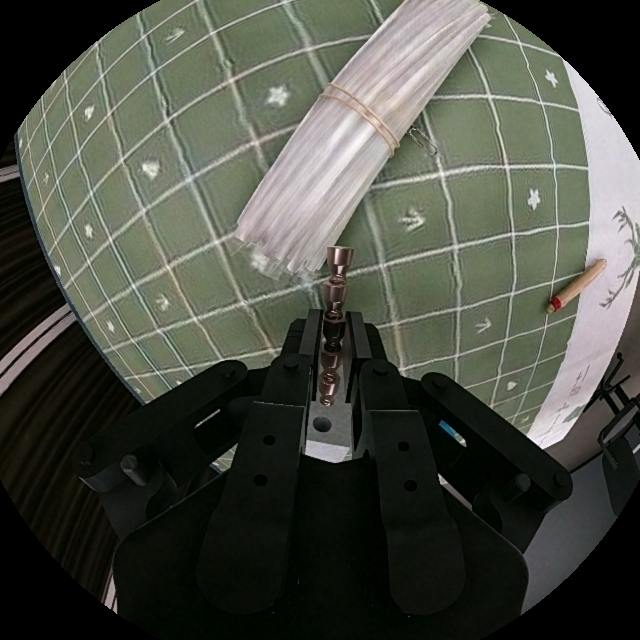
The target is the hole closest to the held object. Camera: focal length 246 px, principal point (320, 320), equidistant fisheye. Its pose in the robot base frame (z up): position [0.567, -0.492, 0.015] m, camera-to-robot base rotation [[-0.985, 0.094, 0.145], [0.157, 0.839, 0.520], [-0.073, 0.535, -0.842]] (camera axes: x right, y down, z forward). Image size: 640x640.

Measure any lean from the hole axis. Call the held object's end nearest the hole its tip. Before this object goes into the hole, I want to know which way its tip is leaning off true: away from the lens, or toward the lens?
Toward the lens

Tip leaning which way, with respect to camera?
Toward the camera.

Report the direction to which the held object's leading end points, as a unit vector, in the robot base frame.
[0.19, 0.95, 0.23]

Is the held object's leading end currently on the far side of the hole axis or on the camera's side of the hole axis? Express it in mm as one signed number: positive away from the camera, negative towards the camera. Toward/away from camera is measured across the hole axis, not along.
-4.2

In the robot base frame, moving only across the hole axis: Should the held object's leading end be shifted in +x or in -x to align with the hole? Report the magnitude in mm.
2.1 mm -x

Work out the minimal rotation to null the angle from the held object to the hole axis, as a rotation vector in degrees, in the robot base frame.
[-13, 4, -8]

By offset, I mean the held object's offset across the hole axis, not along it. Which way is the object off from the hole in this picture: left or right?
left

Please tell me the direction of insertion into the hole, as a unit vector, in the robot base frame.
[0.33, 0.95, 0.00]

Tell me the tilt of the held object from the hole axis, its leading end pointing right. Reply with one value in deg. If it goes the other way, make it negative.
10

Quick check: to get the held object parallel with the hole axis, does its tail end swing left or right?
Right

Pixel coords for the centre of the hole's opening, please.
(322, 424)

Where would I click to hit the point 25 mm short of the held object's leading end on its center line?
(330, 361)

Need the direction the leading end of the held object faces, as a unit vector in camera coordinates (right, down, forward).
[-0.06, 0.94, 0.33]

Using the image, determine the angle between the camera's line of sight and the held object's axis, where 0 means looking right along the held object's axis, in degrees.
52

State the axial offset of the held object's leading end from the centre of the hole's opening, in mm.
28.6

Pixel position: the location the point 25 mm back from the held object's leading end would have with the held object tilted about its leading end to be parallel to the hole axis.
(337, 369)

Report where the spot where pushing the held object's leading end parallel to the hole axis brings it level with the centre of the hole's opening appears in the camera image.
(318, 428)
